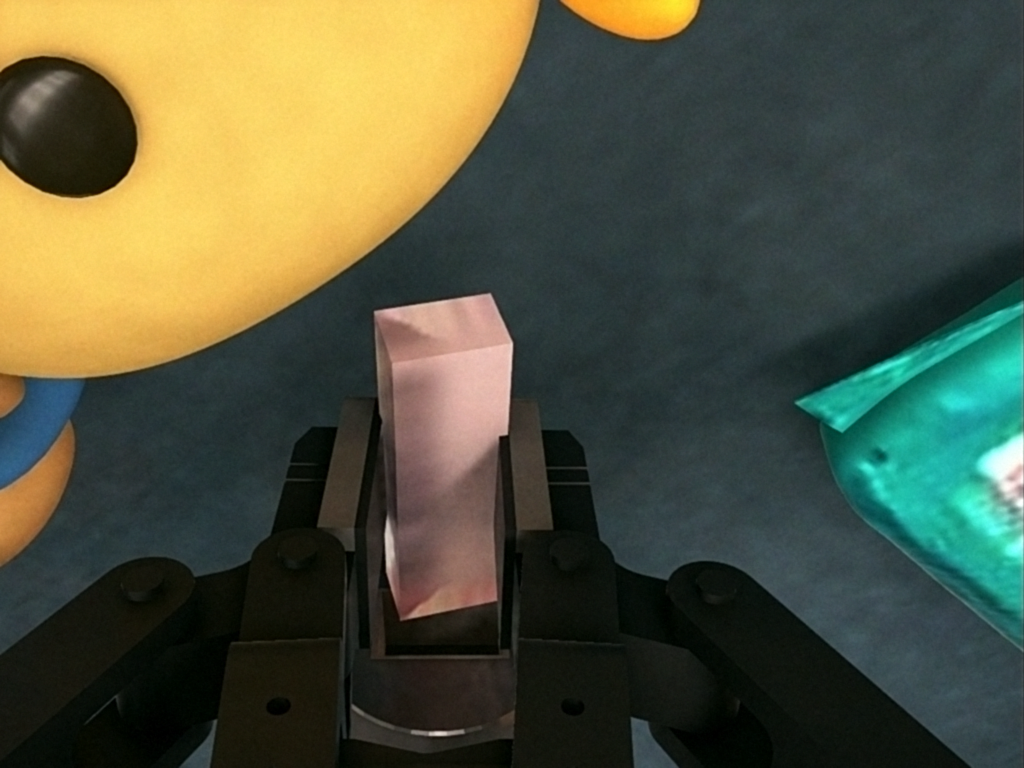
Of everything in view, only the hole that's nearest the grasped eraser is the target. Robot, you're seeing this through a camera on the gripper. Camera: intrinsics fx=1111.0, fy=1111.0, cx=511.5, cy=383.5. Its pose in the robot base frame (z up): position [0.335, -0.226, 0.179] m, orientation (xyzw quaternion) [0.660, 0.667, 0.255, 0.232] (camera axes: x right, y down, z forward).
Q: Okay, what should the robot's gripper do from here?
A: Tilt the grasped eraser's rear end 6° away from the viewer, pivoting on its leading end. Roll it 16° clockwise, as seen from its rear end. Shift the grasped eraser 5.9 mm toward the viewer. Then guide it straight in.
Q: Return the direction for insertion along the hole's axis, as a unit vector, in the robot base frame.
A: [1.00, -0.01, 0.00]
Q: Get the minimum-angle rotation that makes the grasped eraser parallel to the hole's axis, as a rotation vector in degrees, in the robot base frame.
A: [0, -6, 1]
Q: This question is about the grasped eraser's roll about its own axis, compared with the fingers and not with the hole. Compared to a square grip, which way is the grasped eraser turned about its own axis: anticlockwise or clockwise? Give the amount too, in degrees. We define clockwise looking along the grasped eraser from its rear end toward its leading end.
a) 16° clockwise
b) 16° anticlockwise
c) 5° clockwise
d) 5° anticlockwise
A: b
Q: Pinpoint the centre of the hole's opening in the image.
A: [440, 622]
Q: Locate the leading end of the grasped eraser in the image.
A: [442, 587]
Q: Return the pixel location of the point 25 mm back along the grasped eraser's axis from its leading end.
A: [444, 505]
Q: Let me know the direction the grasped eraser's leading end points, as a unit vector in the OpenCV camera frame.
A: [-0.05, 0.69, 0.72]
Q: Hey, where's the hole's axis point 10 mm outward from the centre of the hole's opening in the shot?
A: [440, 587]
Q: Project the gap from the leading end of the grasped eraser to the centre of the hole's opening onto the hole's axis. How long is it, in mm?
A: 2.7 mm
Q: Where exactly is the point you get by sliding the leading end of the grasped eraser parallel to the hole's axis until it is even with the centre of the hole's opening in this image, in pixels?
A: [443, 596]
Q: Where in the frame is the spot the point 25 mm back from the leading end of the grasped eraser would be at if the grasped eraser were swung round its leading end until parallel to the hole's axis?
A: [441, 493]
